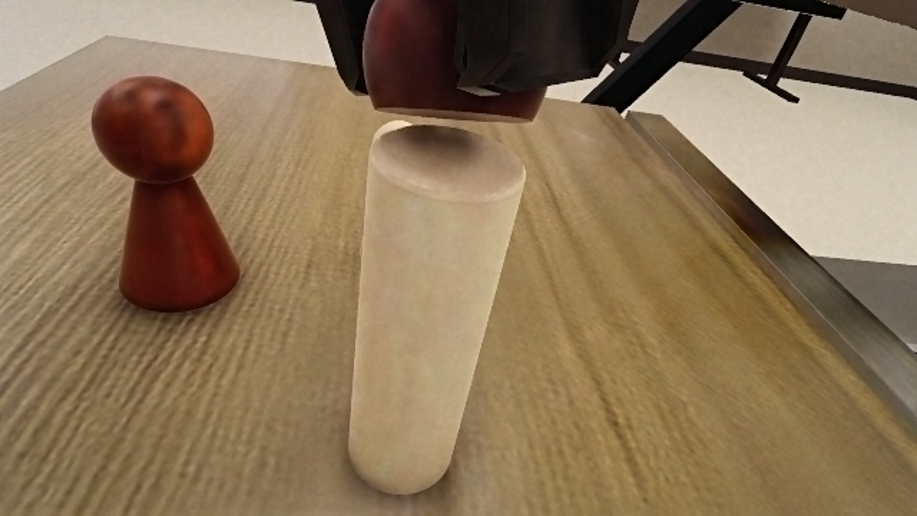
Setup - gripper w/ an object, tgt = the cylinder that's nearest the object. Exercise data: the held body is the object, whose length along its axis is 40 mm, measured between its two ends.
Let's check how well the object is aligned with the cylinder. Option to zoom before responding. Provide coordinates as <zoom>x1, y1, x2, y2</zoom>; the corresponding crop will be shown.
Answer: <zoom>300, 0, 620, 320</zoom>
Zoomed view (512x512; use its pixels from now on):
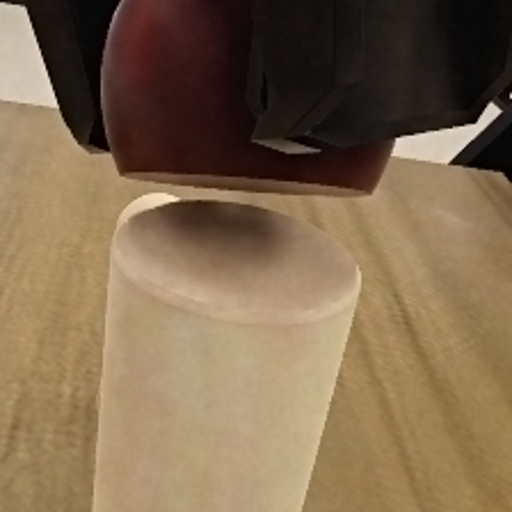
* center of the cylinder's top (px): (239, 246)
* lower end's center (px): (246, 185)
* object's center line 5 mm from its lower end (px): (249, 138)
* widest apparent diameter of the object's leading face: 265 px
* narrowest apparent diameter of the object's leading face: 15 px
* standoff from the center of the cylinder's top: 7.3 mm
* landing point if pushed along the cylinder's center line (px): (236, 246)
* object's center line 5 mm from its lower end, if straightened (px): (253, 140)

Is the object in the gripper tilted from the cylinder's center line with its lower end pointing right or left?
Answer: right

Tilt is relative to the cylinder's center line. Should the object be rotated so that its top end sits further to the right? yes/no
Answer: yes

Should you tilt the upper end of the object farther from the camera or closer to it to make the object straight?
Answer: closer
